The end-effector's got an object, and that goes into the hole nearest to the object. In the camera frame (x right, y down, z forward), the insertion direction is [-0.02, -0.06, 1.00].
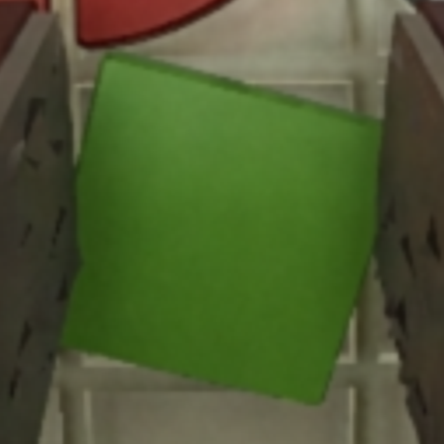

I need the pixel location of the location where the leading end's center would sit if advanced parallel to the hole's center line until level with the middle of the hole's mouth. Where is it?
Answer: (218, 223)

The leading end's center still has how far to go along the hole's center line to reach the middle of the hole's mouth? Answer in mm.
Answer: Hard to tell when looking along the axis: probably 1 to 12 mm. A look from the side would help.

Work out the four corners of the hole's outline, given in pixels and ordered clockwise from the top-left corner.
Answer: (71, 82), (354, 78), (355, 363), (80, 367)

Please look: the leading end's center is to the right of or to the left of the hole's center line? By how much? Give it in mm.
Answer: 0.3 mm right

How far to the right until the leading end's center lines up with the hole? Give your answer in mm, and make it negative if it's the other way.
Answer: -0.3

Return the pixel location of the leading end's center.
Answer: (218, 227)

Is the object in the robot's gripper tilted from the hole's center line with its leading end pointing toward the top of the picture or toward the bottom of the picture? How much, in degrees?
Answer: 11 degrees up

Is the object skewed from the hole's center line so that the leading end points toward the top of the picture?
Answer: Yes

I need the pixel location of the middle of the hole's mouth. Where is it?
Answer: (215, 225)

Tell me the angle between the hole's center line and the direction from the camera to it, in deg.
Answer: 5

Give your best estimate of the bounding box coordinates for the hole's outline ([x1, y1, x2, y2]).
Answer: [71, 78, 355, 367]

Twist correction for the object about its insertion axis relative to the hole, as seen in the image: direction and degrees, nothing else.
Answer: counterclockwise 16°

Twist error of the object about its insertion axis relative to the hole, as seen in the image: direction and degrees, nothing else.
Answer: clockwise 16°
